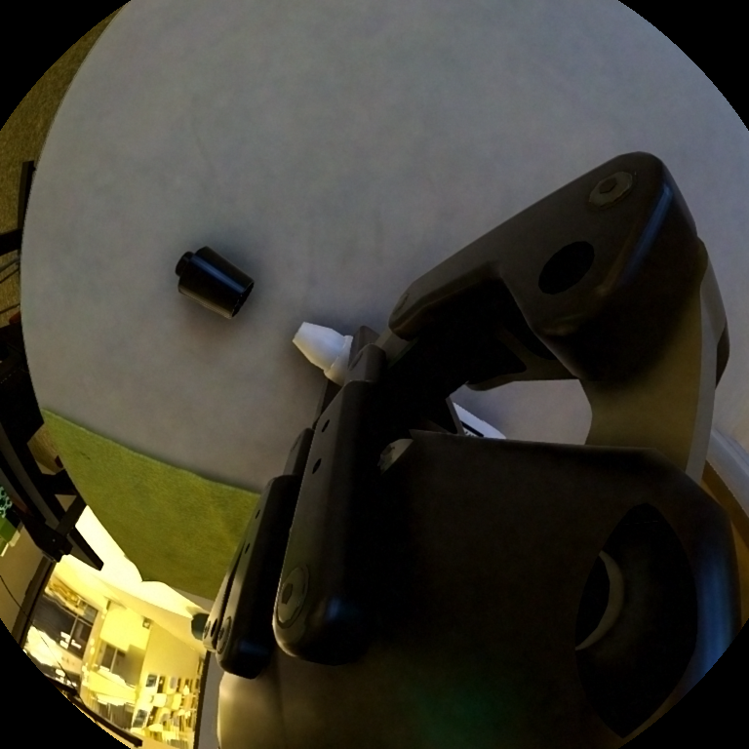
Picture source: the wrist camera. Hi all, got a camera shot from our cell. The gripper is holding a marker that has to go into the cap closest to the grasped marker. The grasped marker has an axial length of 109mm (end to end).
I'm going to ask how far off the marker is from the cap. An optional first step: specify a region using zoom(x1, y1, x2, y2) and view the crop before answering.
zoom(170, 220, 360, 410)
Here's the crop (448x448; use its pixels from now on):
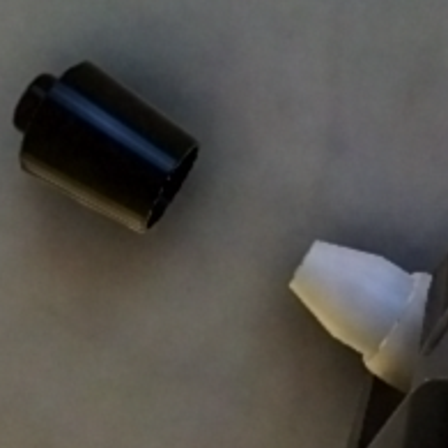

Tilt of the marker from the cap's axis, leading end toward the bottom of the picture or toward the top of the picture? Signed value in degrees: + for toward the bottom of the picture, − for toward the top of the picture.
0

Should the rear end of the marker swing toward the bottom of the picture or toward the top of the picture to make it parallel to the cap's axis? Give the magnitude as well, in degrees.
0°
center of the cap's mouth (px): (172, 187)
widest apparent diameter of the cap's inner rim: 97 px
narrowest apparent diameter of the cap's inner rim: 14 px
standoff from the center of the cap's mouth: 23.4 mm
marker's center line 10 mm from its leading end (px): (356, 296)
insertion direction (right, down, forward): [-0.80, -0.49, -0.33]
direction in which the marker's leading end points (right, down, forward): [-0.81, -0.49, -0.33]
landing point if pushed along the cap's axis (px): (175, 183)

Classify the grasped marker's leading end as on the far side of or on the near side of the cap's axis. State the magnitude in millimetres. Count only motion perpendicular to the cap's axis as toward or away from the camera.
Unclear from this view: somewhere between 3.0 mm to the near side and 8.0 mm to the far side. A closer look or another angle would help.
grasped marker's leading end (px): (302, 262)
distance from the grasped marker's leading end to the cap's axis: 0.7 mm
